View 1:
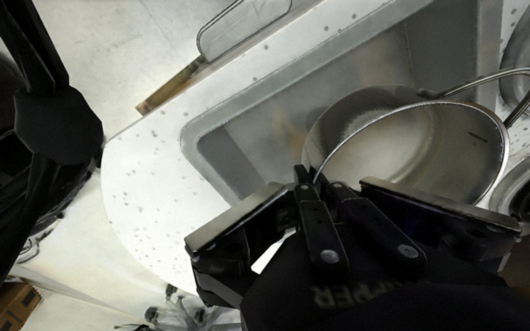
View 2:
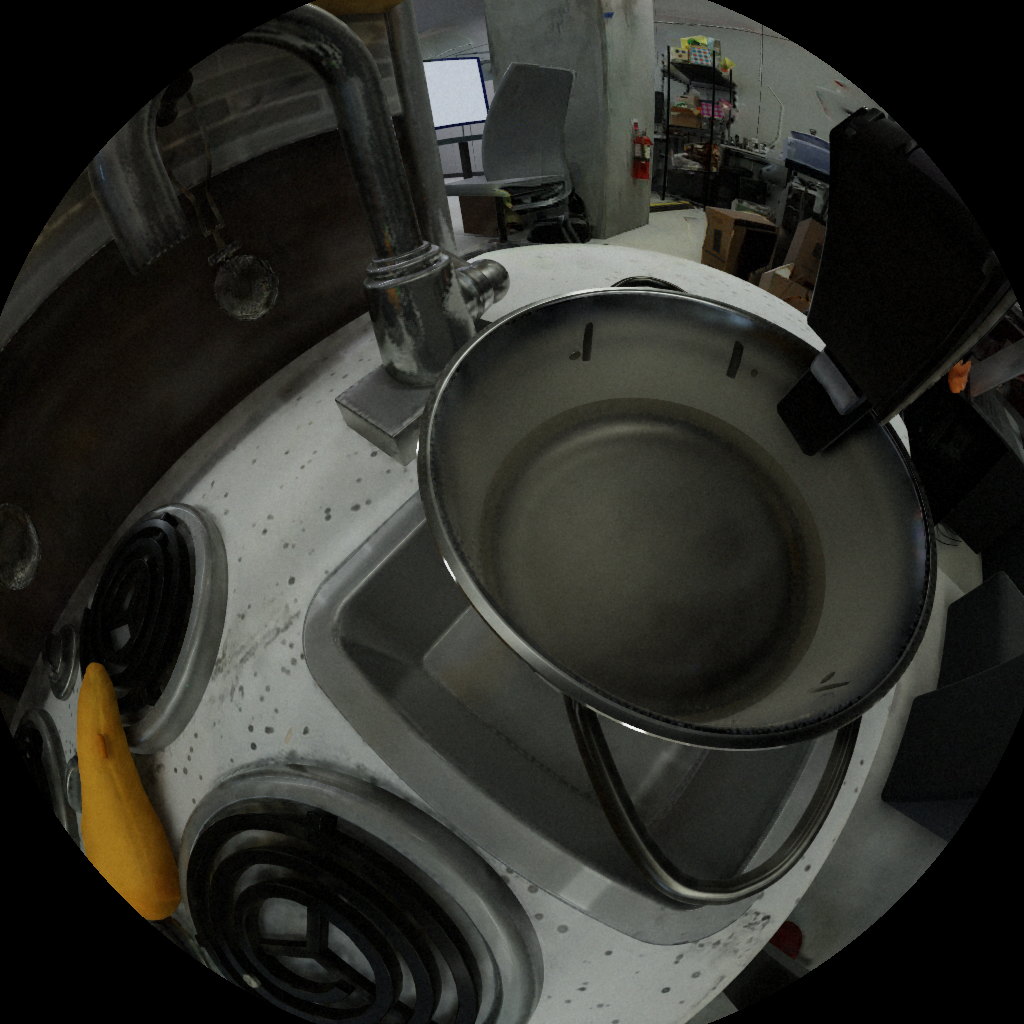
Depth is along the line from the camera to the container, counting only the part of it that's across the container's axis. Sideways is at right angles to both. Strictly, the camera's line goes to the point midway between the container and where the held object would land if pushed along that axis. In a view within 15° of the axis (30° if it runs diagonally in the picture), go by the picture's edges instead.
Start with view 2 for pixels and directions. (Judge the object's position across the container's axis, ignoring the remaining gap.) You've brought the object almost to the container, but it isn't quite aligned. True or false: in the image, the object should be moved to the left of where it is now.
False
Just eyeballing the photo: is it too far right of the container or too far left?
It's too far left.
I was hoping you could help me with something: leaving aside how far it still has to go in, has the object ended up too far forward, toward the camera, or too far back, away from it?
forward
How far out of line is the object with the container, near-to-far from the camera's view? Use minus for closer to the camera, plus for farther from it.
-18 mm
